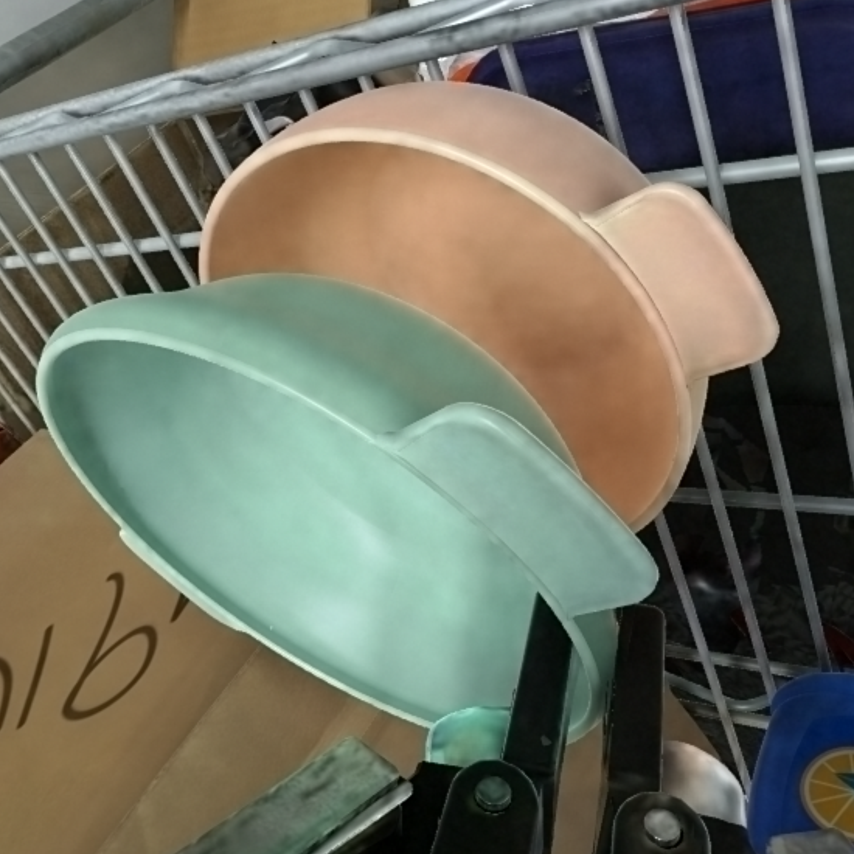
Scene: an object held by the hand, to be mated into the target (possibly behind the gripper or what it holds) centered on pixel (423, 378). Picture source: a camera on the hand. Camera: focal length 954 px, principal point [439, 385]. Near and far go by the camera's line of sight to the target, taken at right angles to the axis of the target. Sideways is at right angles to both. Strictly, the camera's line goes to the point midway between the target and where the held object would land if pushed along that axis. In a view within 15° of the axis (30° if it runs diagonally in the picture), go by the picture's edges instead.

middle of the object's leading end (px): [400, 420]
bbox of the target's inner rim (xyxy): [207, 145, 678, 554]
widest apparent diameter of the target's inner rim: 522 px
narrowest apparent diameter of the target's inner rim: 342 px
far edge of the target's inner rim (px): [343, 490]
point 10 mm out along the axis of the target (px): [402, 407]
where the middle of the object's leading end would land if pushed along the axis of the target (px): [437, 368]
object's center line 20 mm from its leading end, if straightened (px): [352, 488]
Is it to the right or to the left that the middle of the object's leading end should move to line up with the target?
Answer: left
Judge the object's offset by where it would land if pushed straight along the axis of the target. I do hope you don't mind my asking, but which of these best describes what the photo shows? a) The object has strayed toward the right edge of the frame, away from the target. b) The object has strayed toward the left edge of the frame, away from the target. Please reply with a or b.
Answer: a
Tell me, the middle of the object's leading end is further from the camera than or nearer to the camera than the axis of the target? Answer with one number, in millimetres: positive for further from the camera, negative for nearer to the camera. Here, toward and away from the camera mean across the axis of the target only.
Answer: -5.5
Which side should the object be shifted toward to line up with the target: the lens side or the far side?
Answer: the far side
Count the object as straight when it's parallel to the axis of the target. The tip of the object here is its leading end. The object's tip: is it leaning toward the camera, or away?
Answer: toward
